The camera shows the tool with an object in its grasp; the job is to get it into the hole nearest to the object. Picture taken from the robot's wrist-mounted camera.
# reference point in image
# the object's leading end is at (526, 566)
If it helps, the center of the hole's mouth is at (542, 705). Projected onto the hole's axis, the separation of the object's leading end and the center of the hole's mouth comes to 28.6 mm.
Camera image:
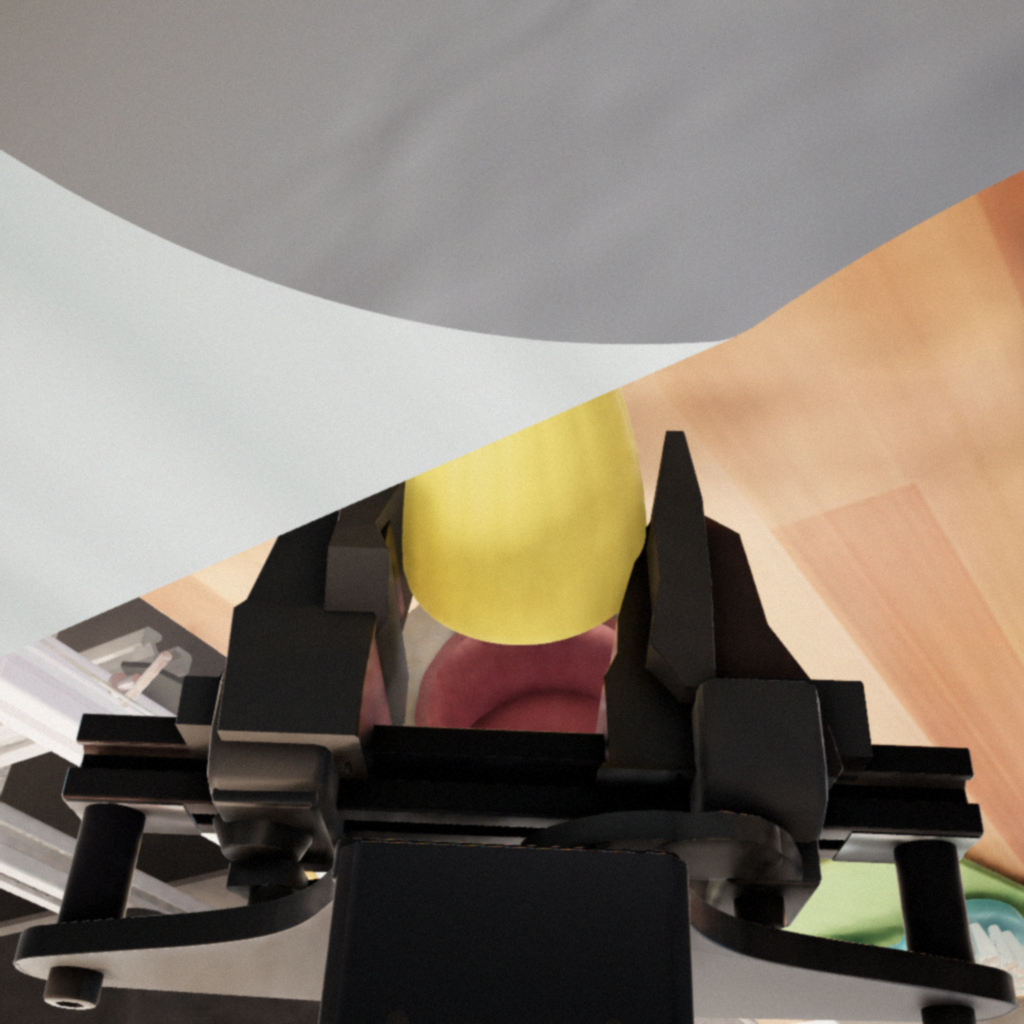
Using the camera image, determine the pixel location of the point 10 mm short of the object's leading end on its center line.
(522, 507)

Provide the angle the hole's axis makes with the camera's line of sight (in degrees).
30

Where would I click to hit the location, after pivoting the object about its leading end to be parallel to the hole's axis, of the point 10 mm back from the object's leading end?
(521, 517)

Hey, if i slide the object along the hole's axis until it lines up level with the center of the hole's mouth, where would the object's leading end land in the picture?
(537, 683)

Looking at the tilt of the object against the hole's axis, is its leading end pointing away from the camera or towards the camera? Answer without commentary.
towards

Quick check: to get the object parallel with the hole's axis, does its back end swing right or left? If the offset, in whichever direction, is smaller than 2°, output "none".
none

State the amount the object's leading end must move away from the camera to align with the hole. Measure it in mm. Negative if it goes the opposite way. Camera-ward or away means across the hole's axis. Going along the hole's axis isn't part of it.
-4

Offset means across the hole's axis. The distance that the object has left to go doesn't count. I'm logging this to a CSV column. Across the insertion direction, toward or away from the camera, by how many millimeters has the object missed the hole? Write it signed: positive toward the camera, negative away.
-4

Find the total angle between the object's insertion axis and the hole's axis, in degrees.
10
